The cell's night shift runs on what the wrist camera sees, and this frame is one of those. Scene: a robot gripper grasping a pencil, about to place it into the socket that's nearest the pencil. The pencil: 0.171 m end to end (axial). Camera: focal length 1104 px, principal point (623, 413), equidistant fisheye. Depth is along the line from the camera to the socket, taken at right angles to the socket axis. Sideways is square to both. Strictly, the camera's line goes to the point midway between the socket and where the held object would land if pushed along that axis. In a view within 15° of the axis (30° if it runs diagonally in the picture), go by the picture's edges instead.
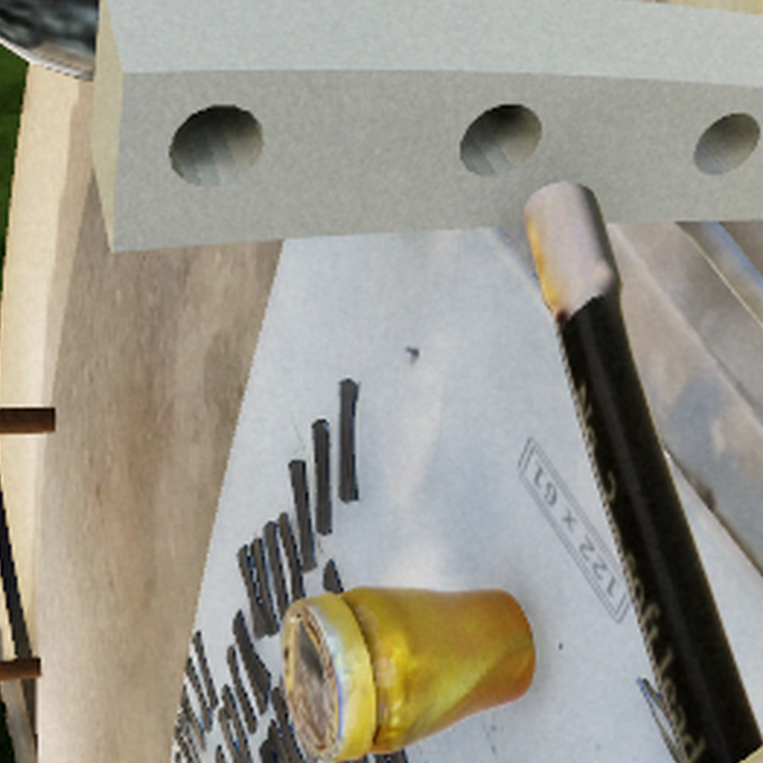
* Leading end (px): (559, 206)
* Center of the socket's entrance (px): (501, 141)
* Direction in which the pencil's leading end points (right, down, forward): [-0.25, -0.80, 0.55]
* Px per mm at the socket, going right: 6.3
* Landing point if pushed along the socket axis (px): (527, 160)
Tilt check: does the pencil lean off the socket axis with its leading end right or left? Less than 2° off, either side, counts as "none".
Right
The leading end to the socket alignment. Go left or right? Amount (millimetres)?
Left, 1.7 mm
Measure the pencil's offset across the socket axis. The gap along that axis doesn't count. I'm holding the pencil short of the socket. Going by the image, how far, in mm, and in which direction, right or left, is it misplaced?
1.7 mm, right
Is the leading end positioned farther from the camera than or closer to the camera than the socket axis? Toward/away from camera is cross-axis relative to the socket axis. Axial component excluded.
Farther
